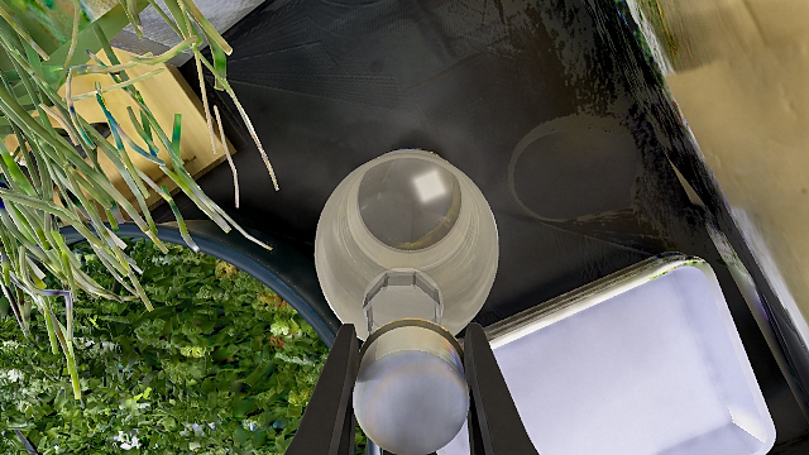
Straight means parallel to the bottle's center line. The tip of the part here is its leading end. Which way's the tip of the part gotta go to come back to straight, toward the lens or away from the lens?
Toward
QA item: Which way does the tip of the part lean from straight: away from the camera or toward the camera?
The tip leans 4° away from the camera.
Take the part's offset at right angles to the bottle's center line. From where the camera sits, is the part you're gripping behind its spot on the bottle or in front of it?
Behind
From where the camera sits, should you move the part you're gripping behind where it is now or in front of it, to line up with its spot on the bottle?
In front
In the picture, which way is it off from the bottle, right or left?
right
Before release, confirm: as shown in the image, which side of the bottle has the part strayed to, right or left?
Right
